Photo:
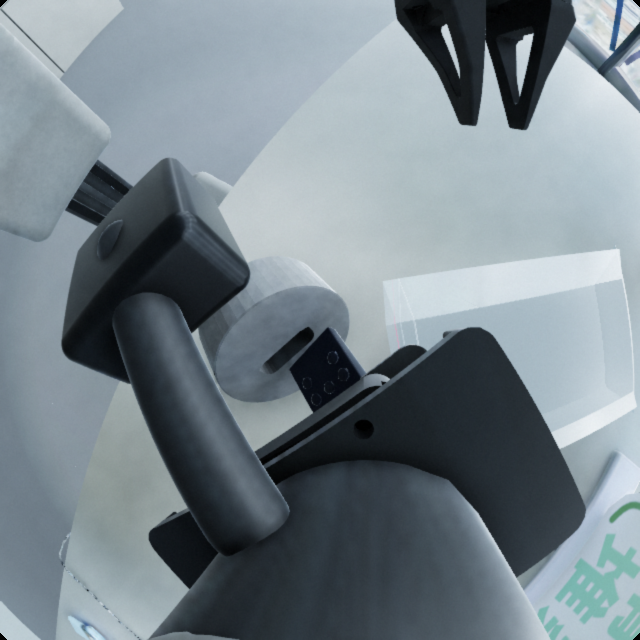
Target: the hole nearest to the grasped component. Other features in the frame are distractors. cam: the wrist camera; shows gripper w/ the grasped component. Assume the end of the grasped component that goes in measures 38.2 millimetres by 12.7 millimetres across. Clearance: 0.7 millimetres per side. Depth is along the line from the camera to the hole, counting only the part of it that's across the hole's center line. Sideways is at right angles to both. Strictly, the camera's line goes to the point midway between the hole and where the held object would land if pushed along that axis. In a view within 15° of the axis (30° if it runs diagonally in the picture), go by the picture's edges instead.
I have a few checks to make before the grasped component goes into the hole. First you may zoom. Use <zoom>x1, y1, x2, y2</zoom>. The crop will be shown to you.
<zoom>240, 280, 400, 440</zoom>
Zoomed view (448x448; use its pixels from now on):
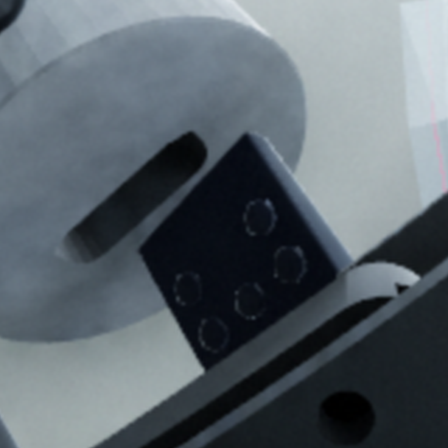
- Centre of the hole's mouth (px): [133, 202]
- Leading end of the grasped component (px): [201, 192]
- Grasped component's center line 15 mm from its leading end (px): [236, 250]
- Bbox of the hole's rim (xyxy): [55, 130, 207, 264]
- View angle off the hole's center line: 51.9°
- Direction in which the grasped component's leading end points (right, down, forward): [-0.48, -0.73, 0.49]
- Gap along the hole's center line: 9 mm
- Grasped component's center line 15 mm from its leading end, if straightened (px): [239, 241]
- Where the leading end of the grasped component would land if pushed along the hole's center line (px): [179, 164]

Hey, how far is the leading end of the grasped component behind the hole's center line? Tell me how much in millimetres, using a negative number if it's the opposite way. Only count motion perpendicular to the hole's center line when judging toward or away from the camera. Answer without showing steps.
-1

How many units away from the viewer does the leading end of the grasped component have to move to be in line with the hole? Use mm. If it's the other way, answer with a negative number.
1

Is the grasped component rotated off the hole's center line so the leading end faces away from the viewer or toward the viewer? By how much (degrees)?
10.4° toward

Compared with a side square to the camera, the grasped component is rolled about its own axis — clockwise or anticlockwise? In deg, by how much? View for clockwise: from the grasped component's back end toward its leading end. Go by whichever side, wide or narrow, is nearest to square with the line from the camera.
32.6° anticlockwise

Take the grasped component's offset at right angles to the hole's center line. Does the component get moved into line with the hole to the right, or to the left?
left

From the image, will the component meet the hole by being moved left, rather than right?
Yes

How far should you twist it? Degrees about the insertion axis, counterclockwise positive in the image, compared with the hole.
-23.3

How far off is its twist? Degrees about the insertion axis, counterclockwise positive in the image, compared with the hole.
+23.3
